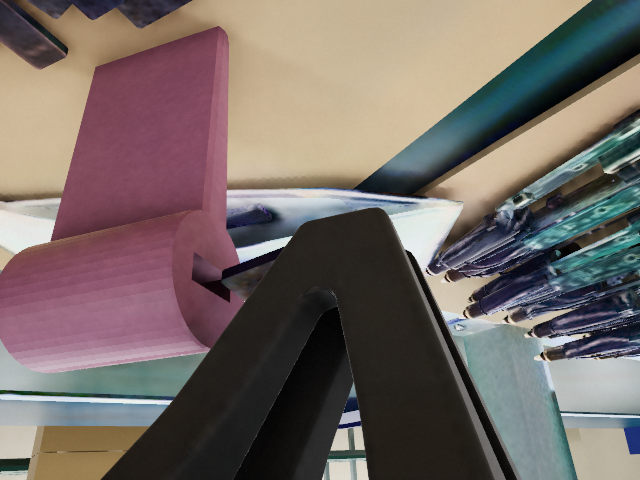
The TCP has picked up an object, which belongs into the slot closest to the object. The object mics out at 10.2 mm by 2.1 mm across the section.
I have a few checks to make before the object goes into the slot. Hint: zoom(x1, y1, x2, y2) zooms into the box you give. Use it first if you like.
zoom(170, 230, 310, 370)
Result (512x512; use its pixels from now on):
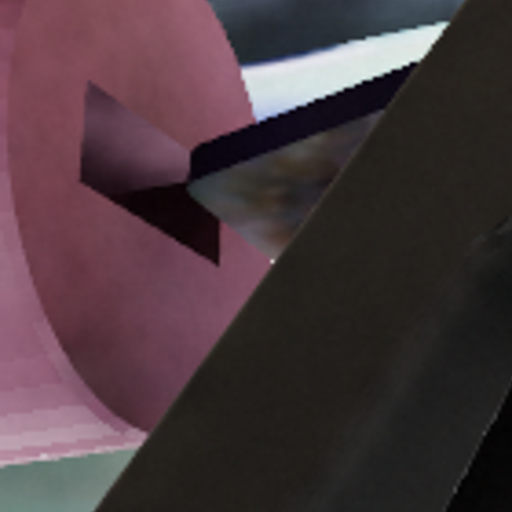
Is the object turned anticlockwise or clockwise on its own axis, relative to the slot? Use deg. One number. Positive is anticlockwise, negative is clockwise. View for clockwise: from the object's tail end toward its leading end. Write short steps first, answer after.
Across its leading end, its midline runs from (243, 237) to (246, 202)
Matched to the slot, that would run from (246, 239) to (243, 200)
So it's rolled about 13° clockwise
Answer: -13
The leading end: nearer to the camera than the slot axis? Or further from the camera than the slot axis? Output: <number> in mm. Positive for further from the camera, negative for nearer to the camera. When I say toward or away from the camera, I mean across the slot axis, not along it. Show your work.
Leading end at (245, 219), slot at (156, 177)
Gap along the axis ≈ 3.1 mm
Pushed straight in, it lands at (189, 229)
Its miss has a component of 23.8 px further from the camera
Scale that way ≈ 9.82 px/mm
Offset = 23.8 / 9.82 = 2.4 mm
Answer: 2.4
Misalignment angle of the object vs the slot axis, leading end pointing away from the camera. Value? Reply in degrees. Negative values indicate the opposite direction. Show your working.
If it were straight, the object would be seen about 64° from end-on
It's seen about 58° from end-on
Its tail end leans 64 - 58 = 6° nearer to the camera, so its leading end points further from the camera
Answer: 6
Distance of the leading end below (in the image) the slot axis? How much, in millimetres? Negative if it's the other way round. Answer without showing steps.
2.8
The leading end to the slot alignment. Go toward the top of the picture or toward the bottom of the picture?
Up
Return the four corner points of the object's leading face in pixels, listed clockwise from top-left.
(183, 150), (305, 250), (303, 284), (178, 186)
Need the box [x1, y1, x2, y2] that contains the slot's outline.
[78, 78, 222, 267]
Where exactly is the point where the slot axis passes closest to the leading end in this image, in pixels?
(213, 167)
